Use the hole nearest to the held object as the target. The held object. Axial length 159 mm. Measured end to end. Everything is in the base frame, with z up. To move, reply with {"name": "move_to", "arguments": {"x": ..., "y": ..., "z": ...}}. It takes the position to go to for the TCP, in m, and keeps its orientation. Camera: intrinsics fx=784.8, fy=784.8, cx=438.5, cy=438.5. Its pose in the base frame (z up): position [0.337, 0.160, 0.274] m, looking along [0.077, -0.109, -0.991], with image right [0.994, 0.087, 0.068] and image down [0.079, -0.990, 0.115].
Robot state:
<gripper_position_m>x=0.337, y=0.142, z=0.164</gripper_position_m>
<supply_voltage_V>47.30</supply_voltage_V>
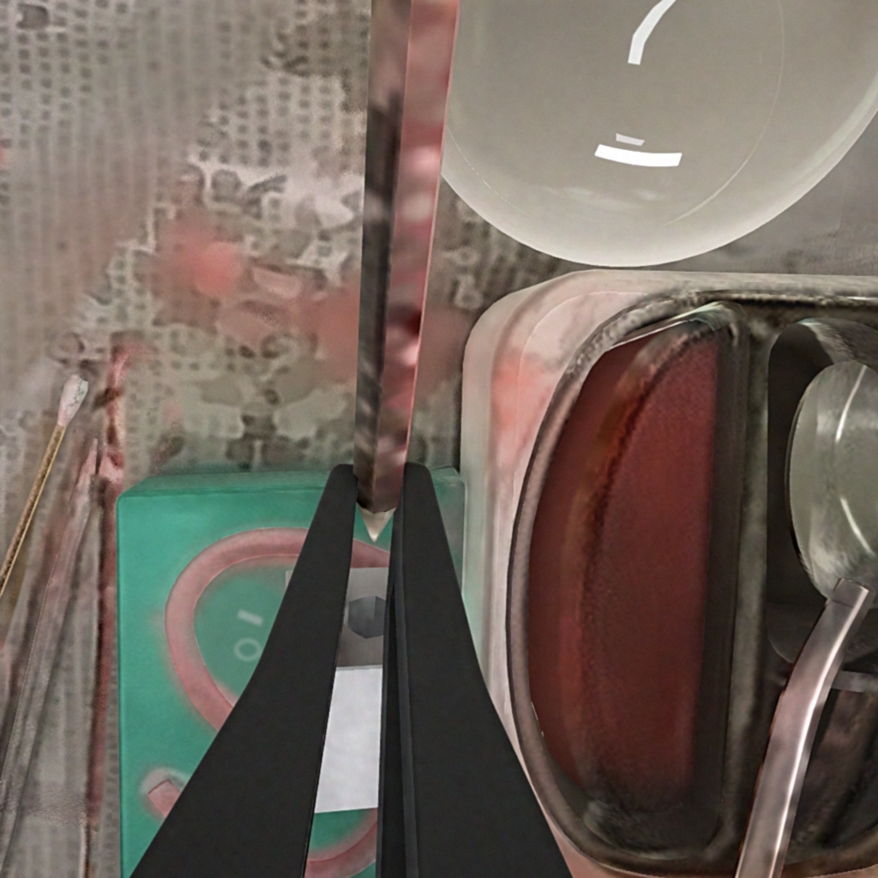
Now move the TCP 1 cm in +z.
{"name": "move_to", "arguments": {"x": 0.337, "y": 0.142, "z": 0.174}}
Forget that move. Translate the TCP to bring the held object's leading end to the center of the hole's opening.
{"name": "move_to", "arguments": {"x": 0.337, "y": 0.128, "z": 0.159}}
